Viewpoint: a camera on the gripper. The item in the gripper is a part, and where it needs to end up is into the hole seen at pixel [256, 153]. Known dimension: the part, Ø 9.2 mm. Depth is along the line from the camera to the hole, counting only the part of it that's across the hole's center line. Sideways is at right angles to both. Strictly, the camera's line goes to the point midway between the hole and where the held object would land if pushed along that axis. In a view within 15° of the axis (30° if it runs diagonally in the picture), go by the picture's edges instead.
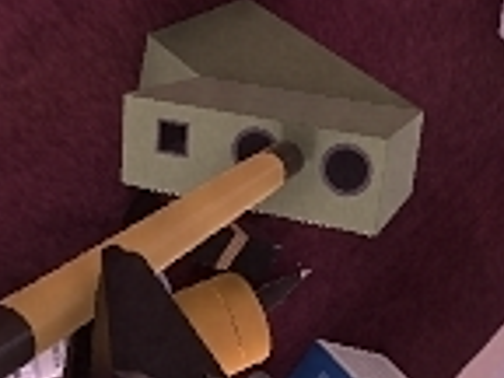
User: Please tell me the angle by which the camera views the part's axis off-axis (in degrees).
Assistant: 29°
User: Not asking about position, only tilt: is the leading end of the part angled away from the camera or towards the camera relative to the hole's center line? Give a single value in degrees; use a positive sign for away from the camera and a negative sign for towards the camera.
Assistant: -5
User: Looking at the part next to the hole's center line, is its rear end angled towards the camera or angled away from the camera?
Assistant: away
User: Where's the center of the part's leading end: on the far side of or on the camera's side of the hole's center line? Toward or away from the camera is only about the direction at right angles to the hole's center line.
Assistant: camera's side
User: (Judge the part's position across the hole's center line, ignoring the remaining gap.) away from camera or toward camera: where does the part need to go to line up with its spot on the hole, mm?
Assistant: away from camera, 7.2 mm
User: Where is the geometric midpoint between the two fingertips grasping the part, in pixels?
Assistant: (106,252)
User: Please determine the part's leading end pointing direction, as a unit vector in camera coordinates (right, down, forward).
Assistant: [0.41, -0.31, 0.86]
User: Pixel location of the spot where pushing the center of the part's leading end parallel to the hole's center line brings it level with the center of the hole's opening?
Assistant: (288,157)
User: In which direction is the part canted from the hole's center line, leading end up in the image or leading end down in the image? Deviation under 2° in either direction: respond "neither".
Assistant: neither
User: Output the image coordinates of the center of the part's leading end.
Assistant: (288,157)
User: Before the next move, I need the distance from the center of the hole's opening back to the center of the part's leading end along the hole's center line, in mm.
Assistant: 0.6 mm
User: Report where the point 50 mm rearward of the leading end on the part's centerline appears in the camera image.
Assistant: (178,227)
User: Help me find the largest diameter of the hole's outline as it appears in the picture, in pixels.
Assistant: 43 px
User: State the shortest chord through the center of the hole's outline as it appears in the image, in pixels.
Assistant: 38 px
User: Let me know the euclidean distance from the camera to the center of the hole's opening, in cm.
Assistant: 19.2 cm
